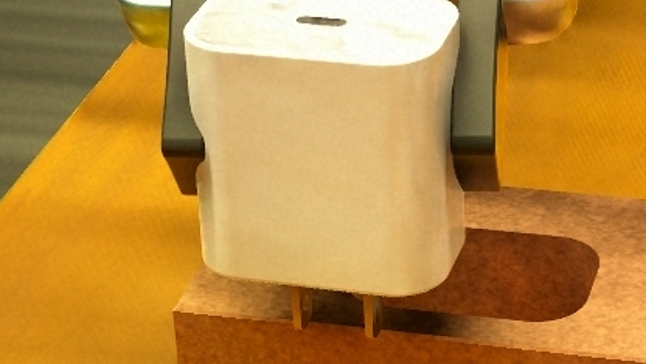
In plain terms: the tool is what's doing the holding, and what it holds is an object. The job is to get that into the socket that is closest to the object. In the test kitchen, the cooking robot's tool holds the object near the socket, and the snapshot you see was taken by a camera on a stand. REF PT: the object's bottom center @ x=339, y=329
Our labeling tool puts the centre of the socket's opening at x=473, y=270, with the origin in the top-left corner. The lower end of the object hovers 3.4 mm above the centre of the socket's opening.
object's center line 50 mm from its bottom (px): x=324, y=63
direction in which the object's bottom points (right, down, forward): [0.04, 0.90, 0.44]
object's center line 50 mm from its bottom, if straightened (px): x=320, y=67
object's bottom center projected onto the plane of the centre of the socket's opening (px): x=340, y=346

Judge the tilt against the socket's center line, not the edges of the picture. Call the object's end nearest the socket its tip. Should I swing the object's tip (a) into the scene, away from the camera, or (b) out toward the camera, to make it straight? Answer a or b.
a

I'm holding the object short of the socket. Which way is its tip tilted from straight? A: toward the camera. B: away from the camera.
A

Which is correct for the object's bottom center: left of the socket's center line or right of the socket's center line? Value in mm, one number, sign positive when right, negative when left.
-24.0

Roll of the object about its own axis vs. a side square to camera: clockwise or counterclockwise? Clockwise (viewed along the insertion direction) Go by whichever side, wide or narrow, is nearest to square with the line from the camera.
clockwise

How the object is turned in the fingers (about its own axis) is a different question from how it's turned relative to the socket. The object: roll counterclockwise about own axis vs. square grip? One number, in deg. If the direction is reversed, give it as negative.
-10

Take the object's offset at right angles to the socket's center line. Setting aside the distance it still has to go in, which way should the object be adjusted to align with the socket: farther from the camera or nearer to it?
Farther

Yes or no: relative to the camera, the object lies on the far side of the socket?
No
